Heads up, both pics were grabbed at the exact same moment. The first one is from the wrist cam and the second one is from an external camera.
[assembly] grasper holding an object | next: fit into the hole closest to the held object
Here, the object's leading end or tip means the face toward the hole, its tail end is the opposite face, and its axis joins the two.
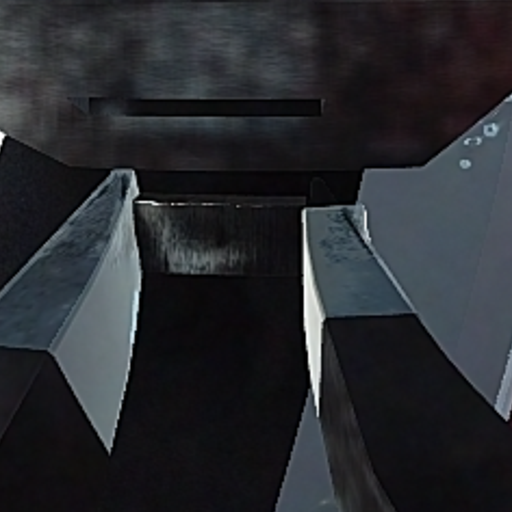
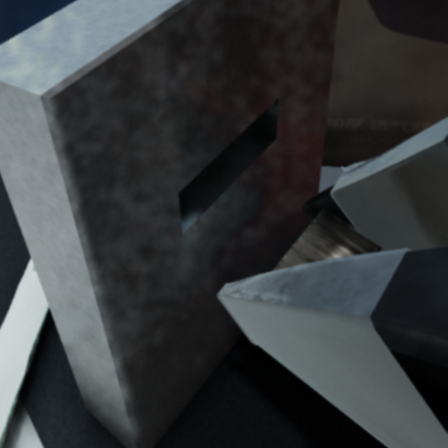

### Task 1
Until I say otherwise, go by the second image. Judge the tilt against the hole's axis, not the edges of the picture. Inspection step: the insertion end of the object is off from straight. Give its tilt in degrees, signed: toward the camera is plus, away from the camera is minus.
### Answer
15°
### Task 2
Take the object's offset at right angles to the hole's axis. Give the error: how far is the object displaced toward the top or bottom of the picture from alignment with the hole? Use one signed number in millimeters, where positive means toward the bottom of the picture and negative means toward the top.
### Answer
+13.9 mm
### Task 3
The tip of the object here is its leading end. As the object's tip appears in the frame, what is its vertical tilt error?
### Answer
Tip tilted up
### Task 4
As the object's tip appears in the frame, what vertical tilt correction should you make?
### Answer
Tip tilted down
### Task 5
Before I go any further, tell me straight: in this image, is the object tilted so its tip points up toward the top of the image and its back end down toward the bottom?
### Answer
Yes
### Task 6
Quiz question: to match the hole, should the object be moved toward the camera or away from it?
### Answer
Toward it
